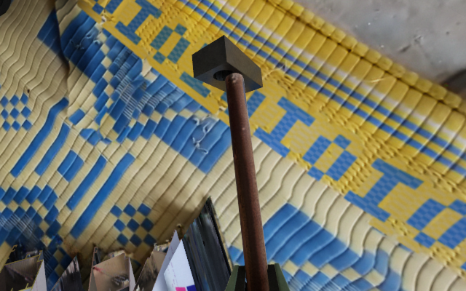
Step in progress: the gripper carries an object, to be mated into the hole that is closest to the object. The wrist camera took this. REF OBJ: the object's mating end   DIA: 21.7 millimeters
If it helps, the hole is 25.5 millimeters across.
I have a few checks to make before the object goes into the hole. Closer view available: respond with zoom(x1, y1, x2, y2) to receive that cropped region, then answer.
zoom(200, 50, 310, 160)
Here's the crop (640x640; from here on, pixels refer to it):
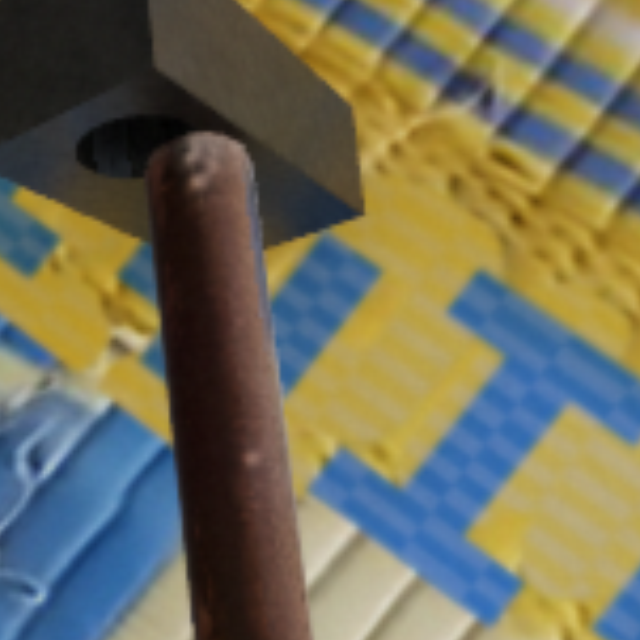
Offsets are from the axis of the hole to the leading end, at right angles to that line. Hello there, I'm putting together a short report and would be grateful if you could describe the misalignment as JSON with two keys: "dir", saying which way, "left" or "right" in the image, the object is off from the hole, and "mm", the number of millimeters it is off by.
{"dir": "right", "mm": 11.2}
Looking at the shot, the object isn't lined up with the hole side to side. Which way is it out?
Right
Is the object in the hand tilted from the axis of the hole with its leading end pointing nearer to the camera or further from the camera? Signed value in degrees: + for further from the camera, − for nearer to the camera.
6
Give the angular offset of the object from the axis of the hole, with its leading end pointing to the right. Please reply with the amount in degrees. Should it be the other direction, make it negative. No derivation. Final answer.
-1
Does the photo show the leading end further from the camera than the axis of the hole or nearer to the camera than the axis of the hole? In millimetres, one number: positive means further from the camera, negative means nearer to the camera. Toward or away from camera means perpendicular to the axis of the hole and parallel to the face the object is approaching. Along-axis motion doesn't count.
1.2
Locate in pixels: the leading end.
[196, 162]
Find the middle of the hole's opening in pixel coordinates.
[139, 149]
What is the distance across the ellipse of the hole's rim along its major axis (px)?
127
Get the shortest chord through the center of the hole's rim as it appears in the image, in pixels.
63
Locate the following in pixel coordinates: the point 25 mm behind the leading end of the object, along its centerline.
[210, 278]
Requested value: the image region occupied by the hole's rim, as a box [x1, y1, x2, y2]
[75, 115, 202, 178]
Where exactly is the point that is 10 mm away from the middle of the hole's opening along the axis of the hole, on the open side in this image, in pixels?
[144, 197]
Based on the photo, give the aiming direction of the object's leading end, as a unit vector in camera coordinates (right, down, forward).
[-0.11, -0.98, 0.18]
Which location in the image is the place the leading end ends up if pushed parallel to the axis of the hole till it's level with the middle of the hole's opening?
[195, 146]
